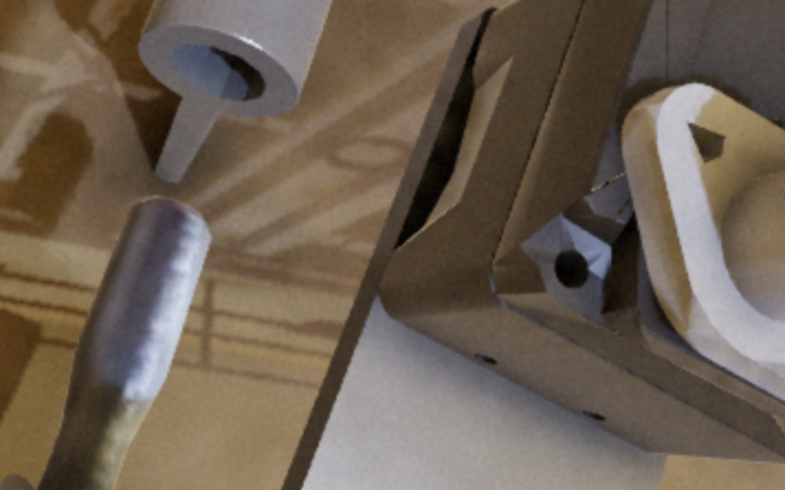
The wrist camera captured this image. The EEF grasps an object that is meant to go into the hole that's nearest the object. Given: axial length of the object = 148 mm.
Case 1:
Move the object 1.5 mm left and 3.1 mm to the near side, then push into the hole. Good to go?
Not yet. That move goes the wrong way. Tilt the object's rear end 12 degrees to the far side, pivoting on its leading end. Move the object 1.5 mm left and 3.1 mm to the far side. Then guide it straight in.
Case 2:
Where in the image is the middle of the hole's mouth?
[216, 73]
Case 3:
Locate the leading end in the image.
[171, 216]
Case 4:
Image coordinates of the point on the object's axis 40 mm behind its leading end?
[106, 407]
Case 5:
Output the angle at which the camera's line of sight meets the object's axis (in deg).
59 degrees
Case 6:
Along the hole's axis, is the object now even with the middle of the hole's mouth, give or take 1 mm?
no
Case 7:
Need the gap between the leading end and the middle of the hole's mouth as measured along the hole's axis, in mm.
33.4 mm
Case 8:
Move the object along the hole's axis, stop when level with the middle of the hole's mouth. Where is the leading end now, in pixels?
[226, 69]
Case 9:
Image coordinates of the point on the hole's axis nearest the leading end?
[162, 218]
